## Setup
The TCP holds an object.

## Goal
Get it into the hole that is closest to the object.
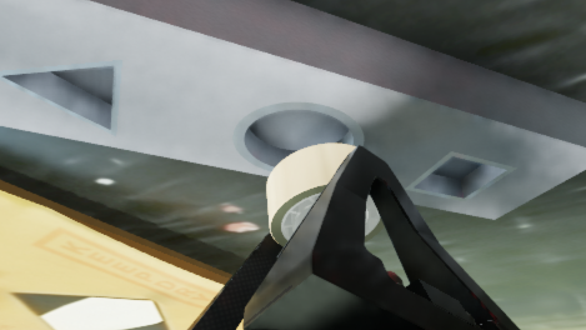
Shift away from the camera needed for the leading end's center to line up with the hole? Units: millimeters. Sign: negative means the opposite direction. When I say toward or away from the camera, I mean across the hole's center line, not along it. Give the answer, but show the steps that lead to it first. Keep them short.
Leading end at [324, 182], hole at [299, 143]
Gap along the axis ≈ 18.8 mm
Pushed straight in, it lands at [323, 140]
Its miss has a component of 2.8 px toward the camera
Scale that way ≈ 1.42 px/mm
Offset = 2.8 / 1.42 = 2.0 mm
=> +2.0

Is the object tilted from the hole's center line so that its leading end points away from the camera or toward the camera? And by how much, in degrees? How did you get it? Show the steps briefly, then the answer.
If it were straight, the object would be seen about 62° from end-on
It's seen about 51° from end-on
Its rear end leans 62 - 51 = 11° toward the camera, so its leading end points away from the camera
=> away, 11 degrees

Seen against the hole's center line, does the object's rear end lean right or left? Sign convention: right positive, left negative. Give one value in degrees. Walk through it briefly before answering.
Leading end at [324, 182]
10 mm back along its center line: [328, 204]
If it were straight, that would be at [324, 207]
The difference has a component of 3.9 px right
At about 2.84 px/mm, that's 3.9 / 2.84 = 1.4 mm
Its rear end leans asin(1.4 / 10) = 8° that way, so its leading end points left
=> +8

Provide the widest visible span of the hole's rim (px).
109 px

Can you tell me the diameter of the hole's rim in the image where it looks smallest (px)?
61 px

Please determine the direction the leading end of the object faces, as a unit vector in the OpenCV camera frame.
[-0.17, -0.69, 0.70]
